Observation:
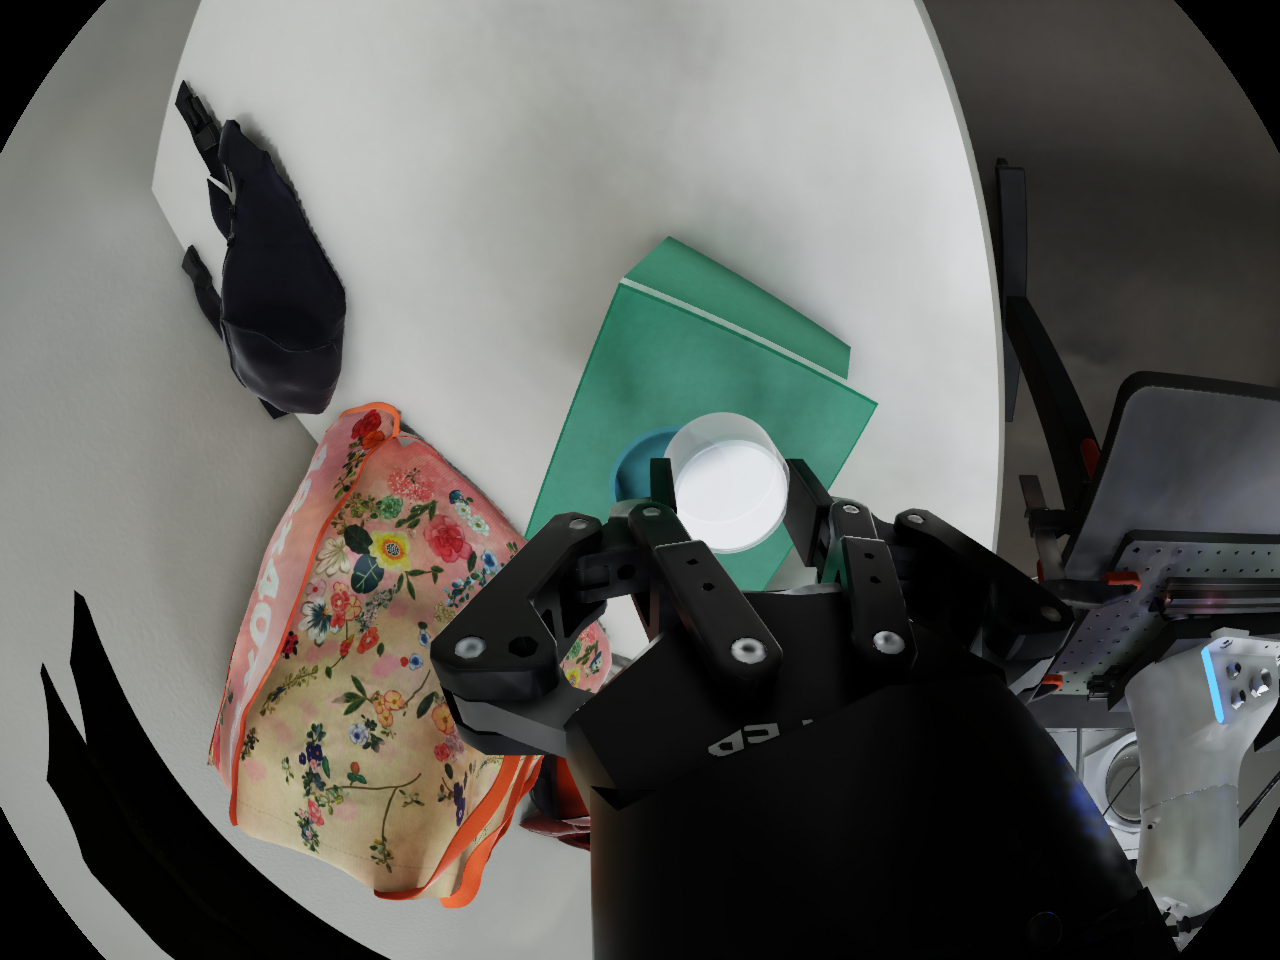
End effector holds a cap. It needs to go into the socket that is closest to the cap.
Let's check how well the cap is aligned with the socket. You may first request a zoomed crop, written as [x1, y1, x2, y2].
[510, 240, 890, 620]
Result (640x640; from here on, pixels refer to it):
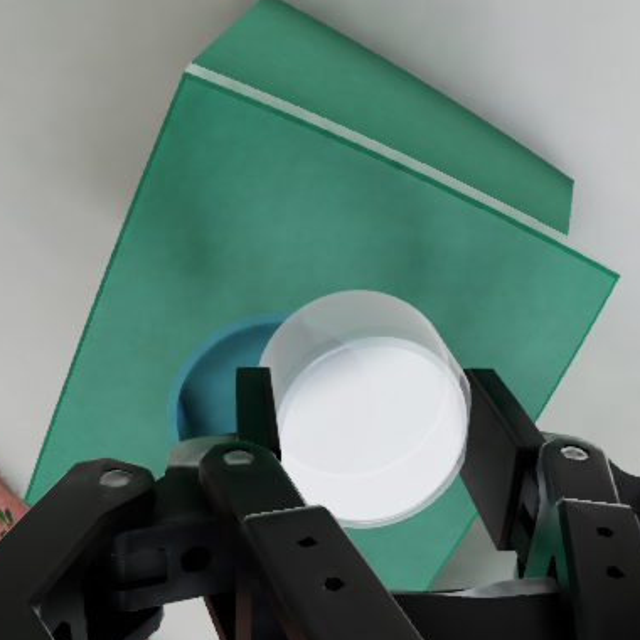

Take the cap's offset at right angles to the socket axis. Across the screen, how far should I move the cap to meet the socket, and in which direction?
19.0 mm to the left

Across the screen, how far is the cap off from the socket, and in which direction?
19.0 mm to the right
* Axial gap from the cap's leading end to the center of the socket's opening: 3.7 mm

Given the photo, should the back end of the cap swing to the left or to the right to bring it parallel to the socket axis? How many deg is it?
1° left
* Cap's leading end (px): (353, 387)
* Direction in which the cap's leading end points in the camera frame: [0.00, -0.37, 0.93]

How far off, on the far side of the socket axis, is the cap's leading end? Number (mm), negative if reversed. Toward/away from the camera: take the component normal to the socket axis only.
-5.0

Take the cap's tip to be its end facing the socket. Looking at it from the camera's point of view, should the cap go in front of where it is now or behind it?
behind

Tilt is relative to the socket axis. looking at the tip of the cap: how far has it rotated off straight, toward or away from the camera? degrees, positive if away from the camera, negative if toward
+5°
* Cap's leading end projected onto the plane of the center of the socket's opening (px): (351, 381)
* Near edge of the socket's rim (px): (253, 324)
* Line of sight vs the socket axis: 28°
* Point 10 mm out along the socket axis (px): (278, 437)
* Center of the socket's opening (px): (275, 417)
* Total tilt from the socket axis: 5°
